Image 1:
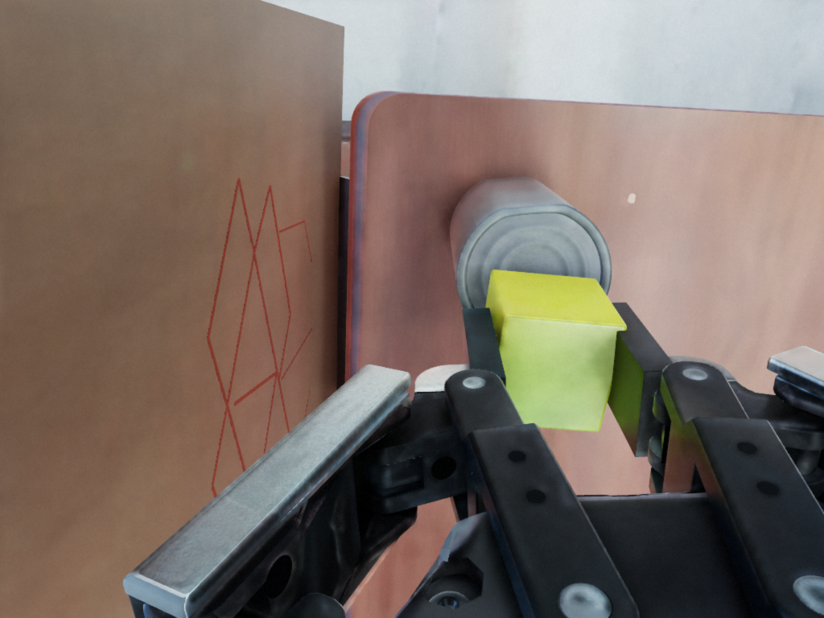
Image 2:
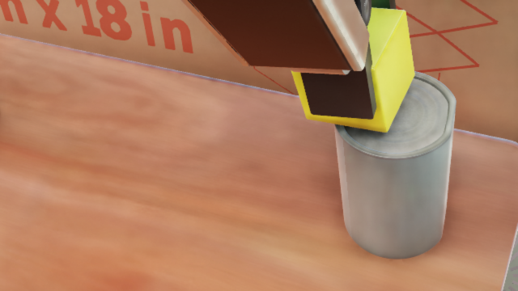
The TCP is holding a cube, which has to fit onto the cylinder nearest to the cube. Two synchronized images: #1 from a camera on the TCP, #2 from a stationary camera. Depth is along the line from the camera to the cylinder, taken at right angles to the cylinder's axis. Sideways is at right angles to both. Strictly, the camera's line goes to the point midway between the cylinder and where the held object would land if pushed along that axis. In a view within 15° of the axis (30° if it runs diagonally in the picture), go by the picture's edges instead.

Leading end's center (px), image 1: [534, 323]
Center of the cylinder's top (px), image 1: [533, 276]
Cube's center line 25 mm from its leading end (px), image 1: [551, 369]
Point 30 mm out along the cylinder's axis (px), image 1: [553, 310]
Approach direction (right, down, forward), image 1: [0.02, -0.31, 0.95]
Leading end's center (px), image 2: [360, 97]
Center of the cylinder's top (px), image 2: [395, 112]
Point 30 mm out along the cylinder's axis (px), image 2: [394, 46]
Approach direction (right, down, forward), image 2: [0.15, 0.66, 0.74]
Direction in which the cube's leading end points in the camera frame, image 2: [0.27, 0.66, 0.70]
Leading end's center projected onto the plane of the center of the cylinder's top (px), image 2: [361, 107]
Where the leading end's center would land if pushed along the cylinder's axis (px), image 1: [531, 317]
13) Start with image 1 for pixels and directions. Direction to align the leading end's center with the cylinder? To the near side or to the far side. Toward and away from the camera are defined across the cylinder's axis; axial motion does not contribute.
Near side
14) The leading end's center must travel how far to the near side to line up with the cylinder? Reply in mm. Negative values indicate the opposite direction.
11
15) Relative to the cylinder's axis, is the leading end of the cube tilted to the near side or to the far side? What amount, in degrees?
Near side, 7 degrees
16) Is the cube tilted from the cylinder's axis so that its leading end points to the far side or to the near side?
Near side
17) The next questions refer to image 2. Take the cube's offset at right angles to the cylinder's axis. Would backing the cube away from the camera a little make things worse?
Yes
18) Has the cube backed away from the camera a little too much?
Yes
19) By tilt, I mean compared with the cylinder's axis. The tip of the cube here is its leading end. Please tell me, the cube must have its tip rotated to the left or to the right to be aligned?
To the left.
